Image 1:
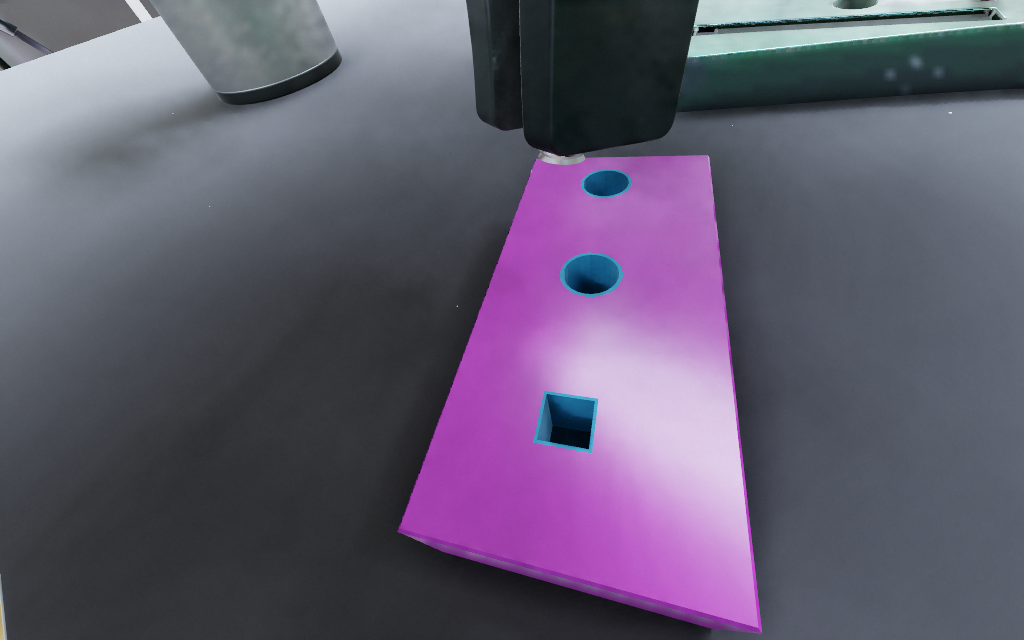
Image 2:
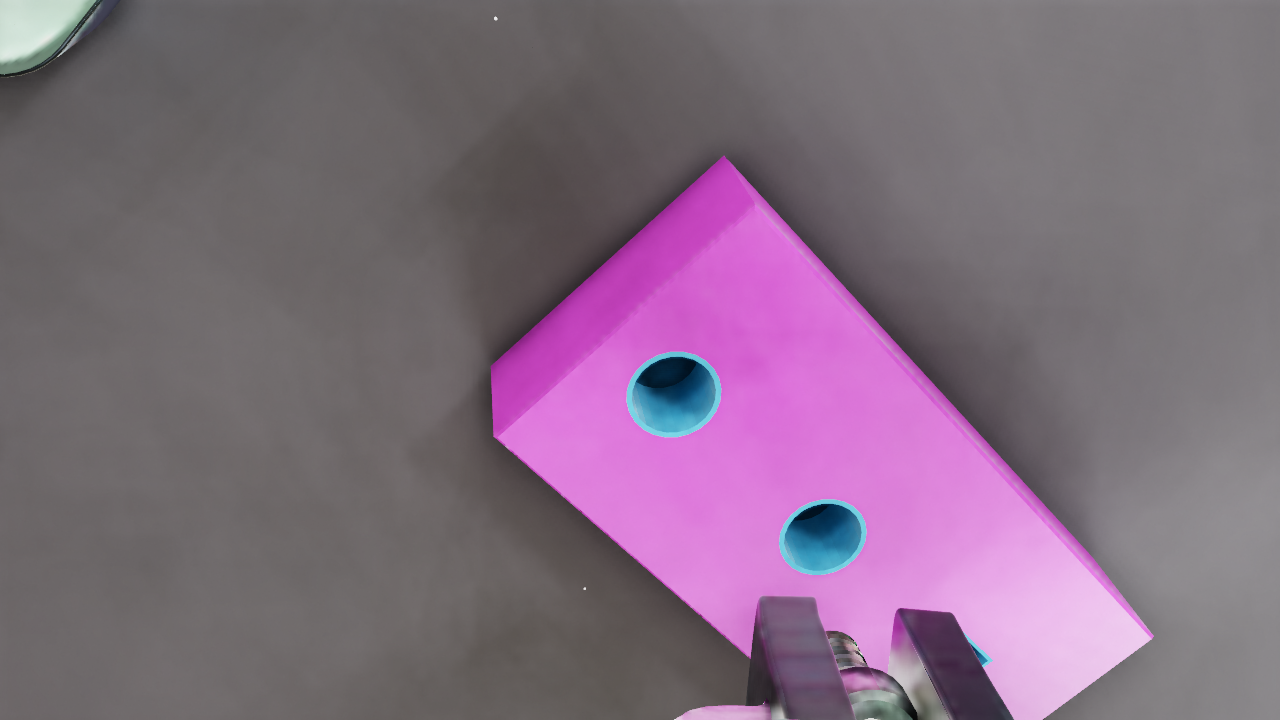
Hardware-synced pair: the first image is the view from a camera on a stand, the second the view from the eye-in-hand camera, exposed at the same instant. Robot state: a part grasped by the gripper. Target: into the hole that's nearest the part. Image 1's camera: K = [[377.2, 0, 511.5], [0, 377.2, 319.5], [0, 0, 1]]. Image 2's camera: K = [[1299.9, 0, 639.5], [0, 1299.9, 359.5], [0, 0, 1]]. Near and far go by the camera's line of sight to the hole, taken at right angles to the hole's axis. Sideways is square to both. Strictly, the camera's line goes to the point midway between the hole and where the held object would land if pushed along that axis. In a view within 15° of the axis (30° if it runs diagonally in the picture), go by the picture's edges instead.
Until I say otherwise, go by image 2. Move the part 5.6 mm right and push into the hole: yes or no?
No. Swing the part's back end 14 degrees away from the camera, pivoting on its leading end. Then make that move, and push it straight in.
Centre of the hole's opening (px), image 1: x=590, y=273
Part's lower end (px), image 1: x=561, y=156
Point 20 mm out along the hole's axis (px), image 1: x=591, y=192
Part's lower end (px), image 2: x=830, y=659
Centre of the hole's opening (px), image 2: x=822, y=537
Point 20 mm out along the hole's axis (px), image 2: x=859, y=618
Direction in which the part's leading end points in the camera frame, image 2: [-0.05, -0.19, 0.98]
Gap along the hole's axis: 25.5 mm
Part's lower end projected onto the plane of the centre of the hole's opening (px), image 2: x=787, y=551
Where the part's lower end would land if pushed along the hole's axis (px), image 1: x=568, y=265
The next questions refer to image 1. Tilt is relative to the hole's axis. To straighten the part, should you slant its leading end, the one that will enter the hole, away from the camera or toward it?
away
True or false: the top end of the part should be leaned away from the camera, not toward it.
False
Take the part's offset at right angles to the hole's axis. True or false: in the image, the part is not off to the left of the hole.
False
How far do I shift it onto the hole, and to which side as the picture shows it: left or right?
4.9 mm to the right
